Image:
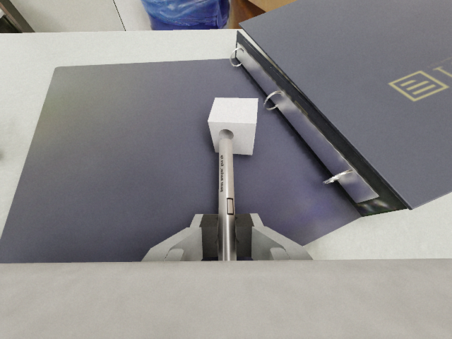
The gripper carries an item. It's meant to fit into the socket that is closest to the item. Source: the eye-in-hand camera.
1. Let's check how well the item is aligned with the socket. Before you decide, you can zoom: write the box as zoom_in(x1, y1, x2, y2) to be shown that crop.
zoom_in(180, 90, 280, 190)
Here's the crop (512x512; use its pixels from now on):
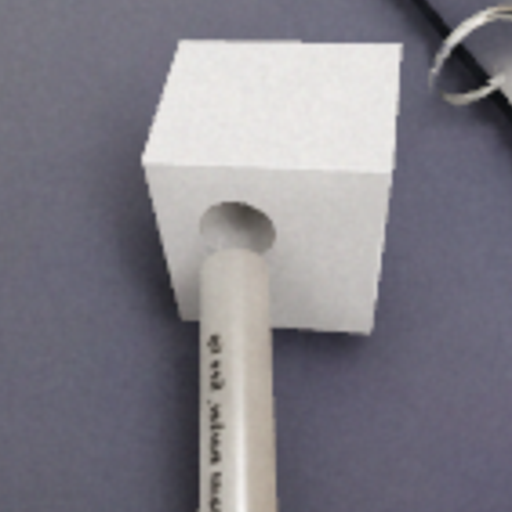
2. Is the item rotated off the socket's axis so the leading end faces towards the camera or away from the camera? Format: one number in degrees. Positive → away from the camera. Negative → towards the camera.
-3
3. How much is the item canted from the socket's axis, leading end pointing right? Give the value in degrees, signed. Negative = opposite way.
-10
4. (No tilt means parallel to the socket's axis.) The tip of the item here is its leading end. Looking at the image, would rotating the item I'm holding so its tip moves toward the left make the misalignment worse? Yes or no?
Yes
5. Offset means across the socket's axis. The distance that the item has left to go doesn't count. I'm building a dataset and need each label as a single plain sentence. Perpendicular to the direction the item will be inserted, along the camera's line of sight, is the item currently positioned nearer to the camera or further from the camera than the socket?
It is positioned further from the camera.
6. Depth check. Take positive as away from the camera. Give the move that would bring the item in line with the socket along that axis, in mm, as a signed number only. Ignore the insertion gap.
-2.1
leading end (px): (234, 265)
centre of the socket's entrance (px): (237, 231)
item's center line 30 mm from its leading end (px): (236, 433)
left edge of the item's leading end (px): (201, 263)
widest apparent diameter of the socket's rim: 78 px
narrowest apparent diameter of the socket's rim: 55 px
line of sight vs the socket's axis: 46 degrees
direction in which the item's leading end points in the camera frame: [-0.01, -0.90, 0.44]
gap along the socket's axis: 5.5 mm
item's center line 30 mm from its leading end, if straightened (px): (201, 424)
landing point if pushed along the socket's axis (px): (240, 240)
